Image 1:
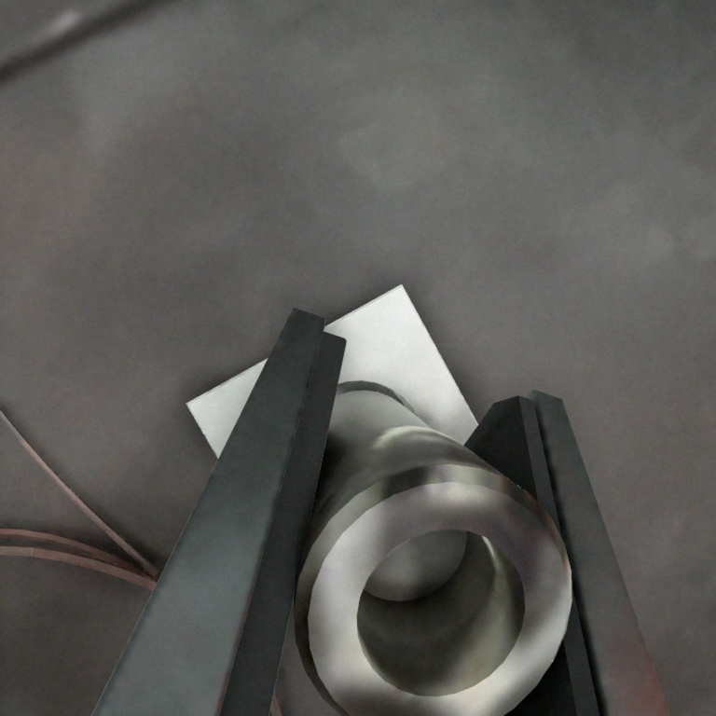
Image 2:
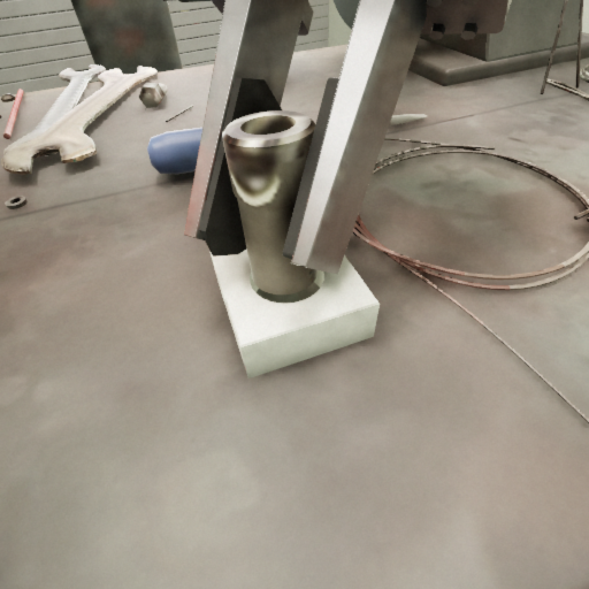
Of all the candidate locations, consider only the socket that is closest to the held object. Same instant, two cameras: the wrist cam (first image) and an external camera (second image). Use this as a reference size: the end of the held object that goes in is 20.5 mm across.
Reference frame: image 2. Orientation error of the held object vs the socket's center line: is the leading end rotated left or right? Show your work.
Leading end at (285, 272)
30 mm back along its center line: (273, 182)
If it were straight, that would be at (277, 185)
The difference has a component of 4.2 px left
At about 3.94 px/mm, that's 4.2 / 3.94 = 1.1 mm
Its tail end leans asin(1.1 / 30) = 2° that way, so its leading end points right
So: right
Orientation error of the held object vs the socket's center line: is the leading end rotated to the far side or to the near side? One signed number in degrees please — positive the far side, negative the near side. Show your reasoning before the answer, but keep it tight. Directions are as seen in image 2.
Leading end at (285, 272)
30 mm back along its center line: (273, 182)
If it were straight, that would be at (277, 185)
The difference has a component of 4.1 px to the far side
At about 2.02 px/mm, that's 4.1 / 2.02 = 2.0 mm
Its tail end leans asin(2.0 / 30) = 4° that way, so its leading end points to the near side
So: -4
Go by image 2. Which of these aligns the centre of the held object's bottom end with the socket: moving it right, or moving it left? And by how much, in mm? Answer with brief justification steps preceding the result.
Leading end at (285, 272), socket at (286, 275)
Gap along the axis ≈ 1.3 mm
Pushed straight in, it lands at (285, 275)
Its miss has a component of 1.5 px left
Scale that way ≈ 3.18 px/mm
Offset = 1.5 / 3.18 = 0.5 mm
So: right, 0.5 mm
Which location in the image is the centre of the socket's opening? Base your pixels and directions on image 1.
(358, 448)
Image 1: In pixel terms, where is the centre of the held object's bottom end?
(361, 450)
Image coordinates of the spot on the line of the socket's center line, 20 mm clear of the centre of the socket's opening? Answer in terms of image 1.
(372, 481)
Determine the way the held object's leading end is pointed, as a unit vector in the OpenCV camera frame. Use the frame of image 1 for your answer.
[-0.14, -0.07, 0.99]
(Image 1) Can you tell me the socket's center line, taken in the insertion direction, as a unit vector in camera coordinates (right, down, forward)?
[-0.09, -0.01, 1.00]
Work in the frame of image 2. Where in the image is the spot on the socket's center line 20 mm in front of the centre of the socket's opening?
(282, 222)
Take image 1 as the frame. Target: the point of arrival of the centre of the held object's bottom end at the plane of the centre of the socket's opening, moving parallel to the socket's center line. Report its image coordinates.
(361, 448)
